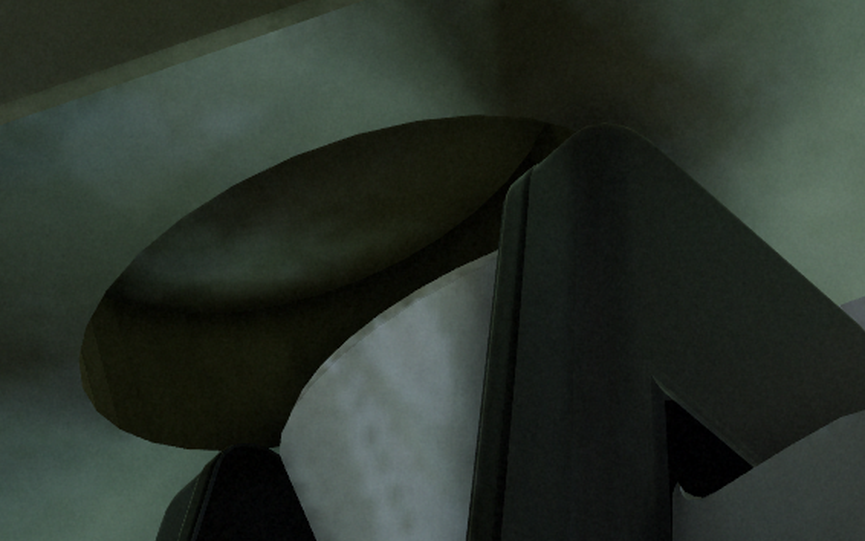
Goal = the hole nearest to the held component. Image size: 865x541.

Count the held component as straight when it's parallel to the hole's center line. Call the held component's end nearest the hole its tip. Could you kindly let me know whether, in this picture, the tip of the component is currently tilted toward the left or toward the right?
The tip is tilted toward the left.
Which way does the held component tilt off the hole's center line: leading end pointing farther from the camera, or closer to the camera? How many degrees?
4° closer
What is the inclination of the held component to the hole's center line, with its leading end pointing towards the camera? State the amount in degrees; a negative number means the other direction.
4
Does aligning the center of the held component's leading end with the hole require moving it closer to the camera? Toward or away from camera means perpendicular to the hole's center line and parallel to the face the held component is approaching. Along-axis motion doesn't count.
Yes
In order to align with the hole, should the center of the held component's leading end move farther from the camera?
No
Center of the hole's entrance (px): (361, 302)
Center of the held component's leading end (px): (483, 351)
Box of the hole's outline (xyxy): [81, 116, 625, 449]
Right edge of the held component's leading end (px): (686, 250)
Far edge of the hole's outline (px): (413, 409)
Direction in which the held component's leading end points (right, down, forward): [-0.39, -0.76, 0.52]
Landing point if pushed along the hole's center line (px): (462, 304)
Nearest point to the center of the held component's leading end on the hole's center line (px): (380, 351)
